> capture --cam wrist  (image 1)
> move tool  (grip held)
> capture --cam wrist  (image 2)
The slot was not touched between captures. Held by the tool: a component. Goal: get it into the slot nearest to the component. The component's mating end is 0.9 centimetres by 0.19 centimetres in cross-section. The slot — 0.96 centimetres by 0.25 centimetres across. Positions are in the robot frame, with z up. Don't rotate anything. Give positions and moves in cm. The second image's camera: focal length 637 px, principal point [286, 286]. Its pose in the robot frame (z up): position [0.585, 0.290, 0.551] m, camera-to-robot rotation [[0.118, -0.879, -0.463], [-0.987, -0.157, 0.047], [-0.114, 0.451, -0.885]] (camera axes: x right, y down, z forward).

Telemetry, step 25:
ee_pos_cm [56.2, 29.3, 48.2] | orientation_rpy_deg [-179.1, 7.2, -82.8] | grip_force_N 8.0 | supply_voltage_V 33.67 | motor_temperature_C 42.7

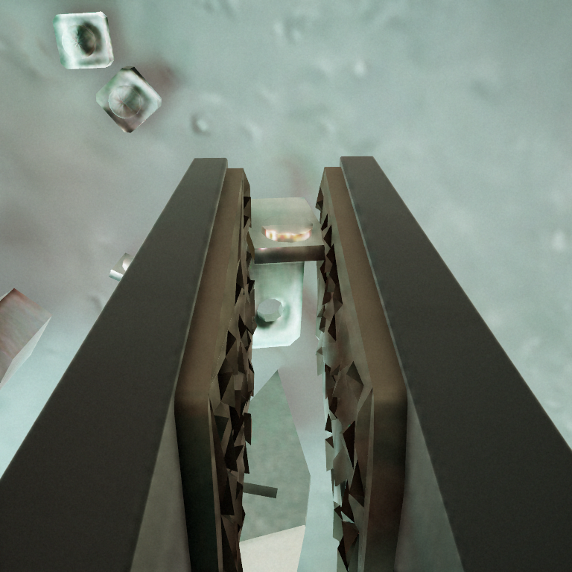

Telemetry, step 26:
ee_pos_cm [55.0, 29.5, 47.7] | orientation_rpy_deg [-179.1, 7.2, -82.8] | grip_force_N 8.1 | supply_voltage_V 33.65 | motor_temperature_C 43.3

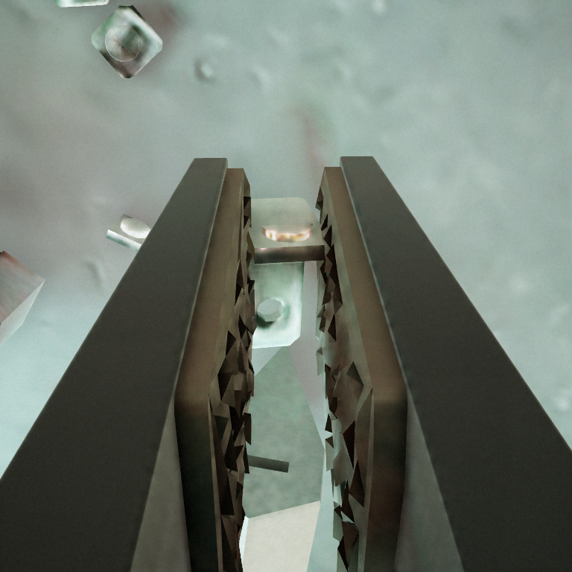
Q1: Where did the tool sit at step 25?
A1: [56.2, 29.3, 48.2]

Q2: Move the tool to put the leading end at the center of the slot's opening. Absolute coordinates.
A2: [52.4, 29.4, 47.4]
